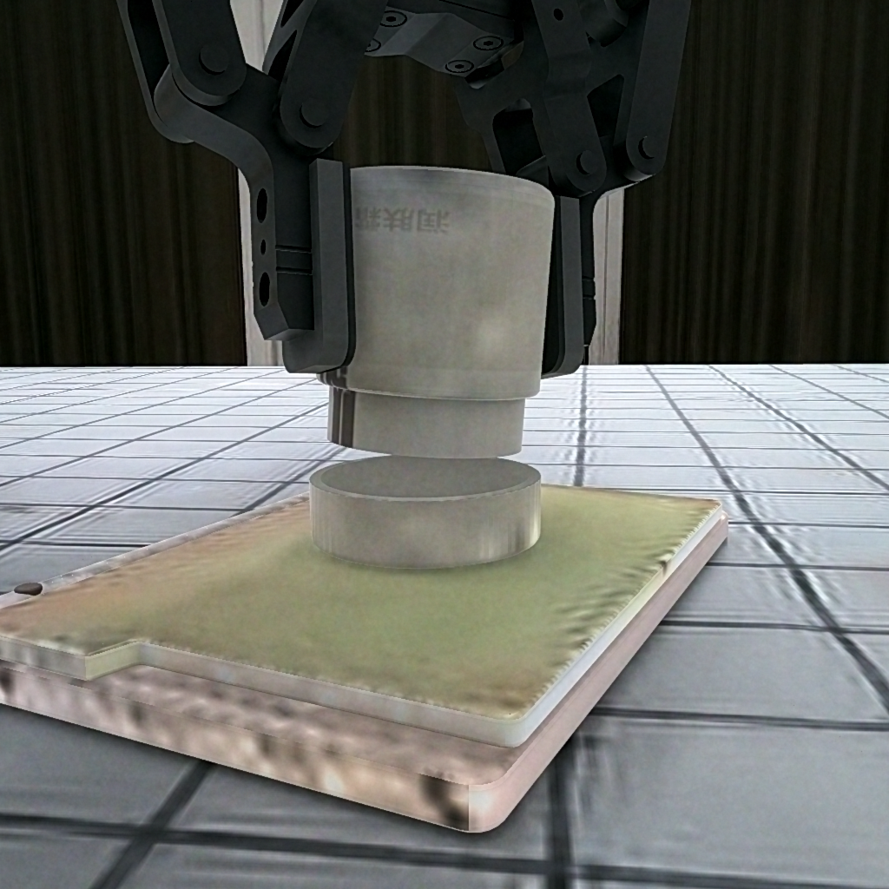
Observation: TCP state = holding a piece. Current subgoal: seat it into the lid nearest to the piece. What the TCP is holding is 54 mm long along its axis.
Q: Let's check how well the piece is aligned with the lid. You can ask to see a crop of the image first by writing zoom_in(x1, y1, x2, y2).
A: zoom_in(200, 180, 630, 610)
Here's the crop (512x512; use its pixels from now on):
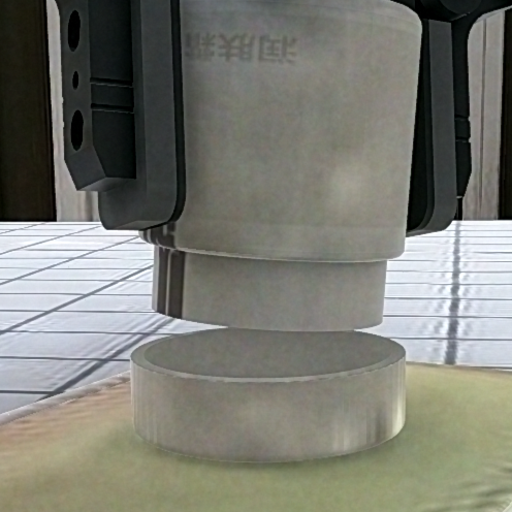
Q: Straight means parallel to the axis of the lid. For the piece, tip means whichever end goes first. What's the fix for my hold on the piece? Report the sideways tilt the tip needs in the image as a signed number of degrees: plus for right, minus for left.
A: 4°
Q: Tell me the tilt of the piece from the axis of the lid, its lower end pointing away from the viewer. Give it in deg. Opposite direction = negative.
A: -2
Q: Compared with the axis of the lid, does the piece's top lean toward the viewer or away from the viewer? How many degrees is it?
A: 2° away
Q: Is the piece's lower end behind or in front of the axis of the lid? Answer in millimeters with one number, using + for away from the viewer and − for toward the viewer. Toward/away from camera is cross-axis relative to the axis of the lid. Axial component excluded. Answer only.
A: 11.5
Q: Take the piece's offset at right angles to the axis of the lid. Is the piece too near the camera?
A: No
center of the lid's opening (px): (268, 350)
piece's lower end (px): (267, 312)
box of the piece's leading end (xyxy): [151, 296, 382, 331]
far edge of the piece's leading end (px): (266, 297)
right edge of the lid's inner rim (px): (392, 347)
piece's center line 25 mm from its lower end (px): (276, 173)
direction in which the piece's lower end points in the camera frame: [-0.06, 0.99, 0.14]
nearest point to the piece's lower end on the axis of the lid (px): (267, 323)
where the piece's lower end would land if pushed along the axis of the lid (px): (267, 337)
